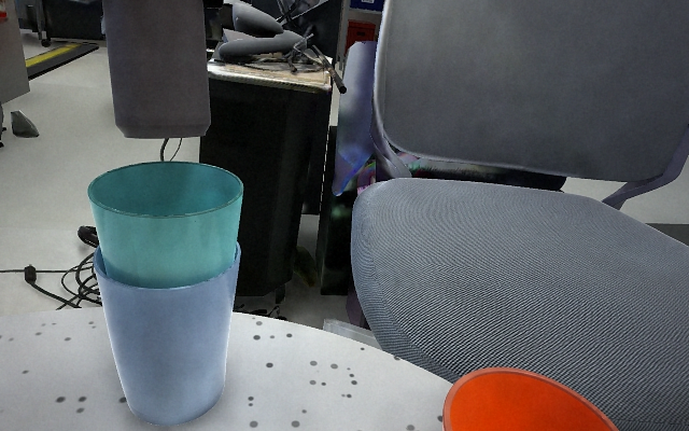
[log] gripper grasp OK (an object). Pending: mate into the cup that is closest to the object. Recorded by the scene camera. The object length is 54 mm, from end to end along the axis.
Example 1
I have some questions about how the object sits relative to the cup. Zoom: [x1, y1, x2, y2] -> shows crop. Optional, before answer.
[0, 0, 360, 360]
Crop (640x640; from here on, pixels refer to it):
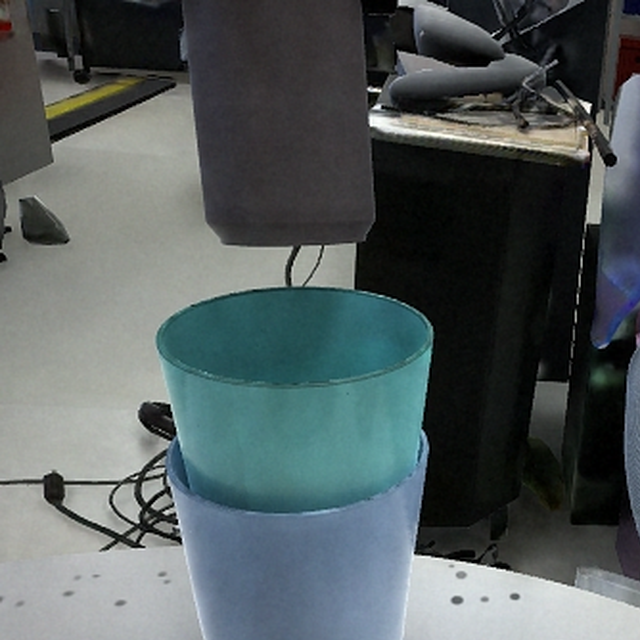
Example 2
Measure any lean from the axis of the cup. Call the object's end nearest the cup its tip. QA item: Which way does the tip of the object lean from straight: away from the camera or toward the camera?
The tip leans 14° toward the camera.
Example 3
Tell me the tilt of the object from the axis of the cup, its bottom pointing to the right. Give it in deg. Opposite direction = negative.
2
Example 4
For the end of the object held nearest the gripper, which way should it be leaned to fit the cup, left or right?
right
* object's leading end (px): (295, 242)
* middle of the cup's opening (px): (301, 330)
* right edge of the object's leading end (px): (368, 240)
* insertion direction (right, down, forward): [-0.12, 0.89, 0.44]
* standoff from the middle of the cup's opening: 17.2 mm
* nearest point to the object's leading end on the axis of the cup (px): (297, 241)
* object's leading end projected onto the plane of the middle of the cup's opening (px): (299, 331)
